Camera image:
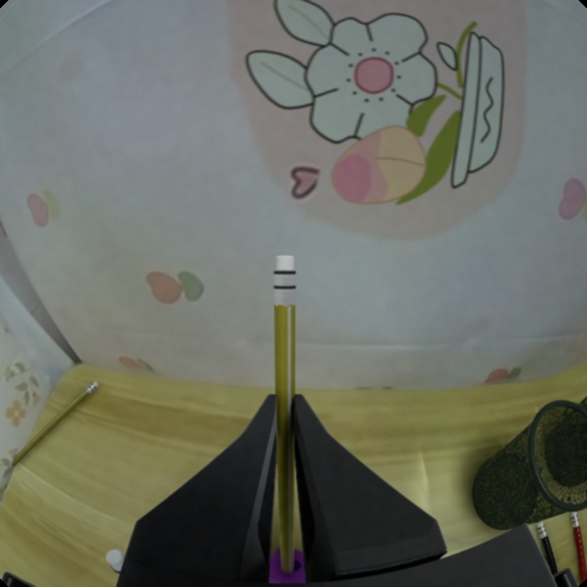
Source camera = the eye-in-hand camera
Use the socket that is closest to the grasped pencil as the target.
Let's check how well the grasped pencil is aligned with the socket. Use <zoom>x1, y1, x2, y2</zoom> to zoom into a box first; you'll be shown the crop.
<zoom>250, 487, 350, 587</zoom>
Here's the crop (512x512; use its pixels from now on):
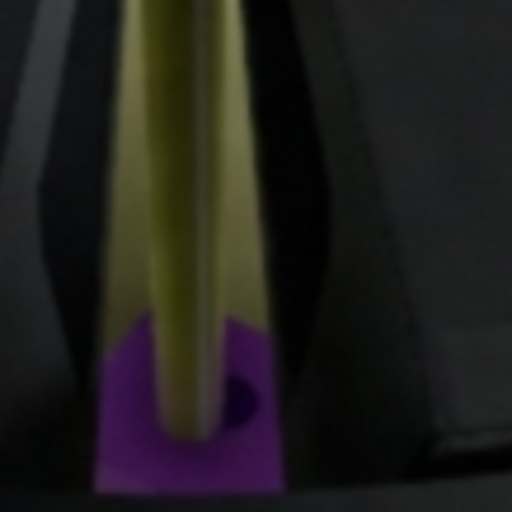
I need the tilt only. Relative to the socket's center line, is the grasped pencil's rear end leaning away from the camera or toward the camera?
Away
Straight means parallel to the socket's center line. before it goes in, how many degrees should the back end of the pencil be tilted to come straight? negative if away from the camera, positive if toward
+4.9°
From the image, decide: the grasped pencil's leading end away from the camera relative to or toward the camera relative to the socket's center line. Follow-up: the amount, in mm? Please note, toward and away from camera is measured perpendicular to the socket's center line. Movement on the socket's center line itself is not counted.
2.9 mm toward
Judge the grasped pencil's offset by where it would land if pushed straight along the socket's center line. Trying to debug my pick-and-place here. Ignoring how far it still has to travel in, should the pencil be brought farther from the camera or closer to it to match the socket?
Farther
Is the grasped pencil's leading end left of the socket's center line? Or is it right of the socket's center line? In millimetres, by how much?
4.0 mm left
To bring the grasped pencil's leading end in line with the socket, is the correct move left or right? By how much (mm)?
4.0 mm right
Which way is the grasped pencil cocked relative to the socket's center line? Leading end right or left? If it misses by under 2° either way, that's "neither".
neither
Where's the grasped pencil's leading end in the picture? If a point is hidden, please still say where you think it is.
(190, 420)
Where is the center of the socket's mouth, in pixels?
(224, 402)
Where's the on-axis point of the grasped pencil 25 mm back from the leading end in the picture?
(188, 323)
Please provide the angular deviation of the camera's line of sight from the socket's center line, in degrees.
25.2
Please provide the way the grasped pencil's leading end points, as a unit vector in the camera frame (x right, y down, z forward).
[0.00, 1.00, 0.08]
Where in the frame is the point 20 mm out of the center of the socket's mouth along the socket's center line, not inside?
(225, 336)
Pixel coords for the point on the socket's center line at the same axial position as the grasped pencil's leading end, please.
(224, 401)
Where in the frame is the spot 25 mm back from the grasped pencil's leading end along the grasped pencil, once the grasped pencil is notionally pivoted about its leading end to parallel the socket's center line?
(188, 338)
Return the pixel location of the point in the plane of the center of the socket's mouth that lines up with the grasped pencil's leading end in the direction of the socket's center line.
(190, 421)
